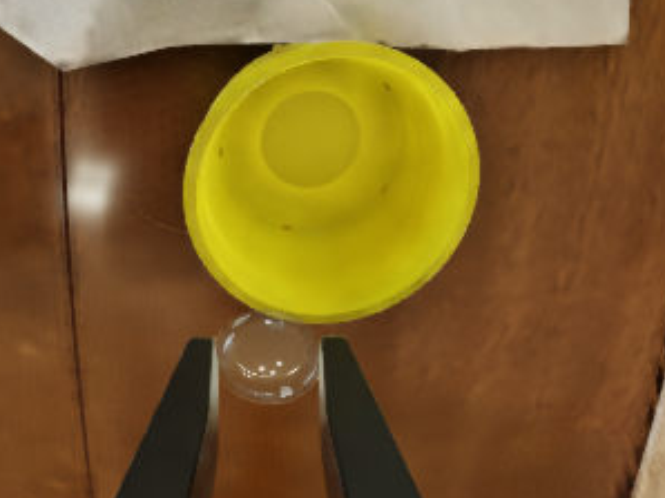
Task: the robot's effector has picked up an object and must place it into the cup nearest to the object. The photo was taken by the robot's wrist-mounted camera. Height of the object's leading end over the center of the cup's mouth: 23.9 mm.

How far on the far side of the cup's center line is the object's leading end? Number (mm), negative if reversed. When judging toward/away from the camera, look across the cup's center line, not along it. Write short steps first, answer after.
Leading end at (267, 348), cup at (337, 194)
Gap along the axis ≈ 23.9 mm
Pushed straight in, it lands at (254, 282)
Its miss has a component of 57.7 px to the far side
Scale that way ≈ 4.52 px/mm
Offset = 57.7 / 4.52 = 12.8 mm
Answer: 12.8
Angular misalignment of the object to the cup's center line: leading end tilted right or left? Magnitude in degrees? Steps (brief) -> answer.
Leading end at (267, 348)
10 mm back along its center line: (270, 383)
If it were straight, that would be at (274, 382)
The difference has a component of 3.5 px left
At about 6.13 px/mm, that's 3.5 / 6.13 = 0.6 mm
Its tail end leans asin(0.6 / 10) = 3° that way, so its leading end points right
Answer: Right, 3°
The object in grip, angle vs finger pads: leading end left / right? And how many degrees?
Left, 3°
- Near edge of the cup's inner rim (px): (297, 61)
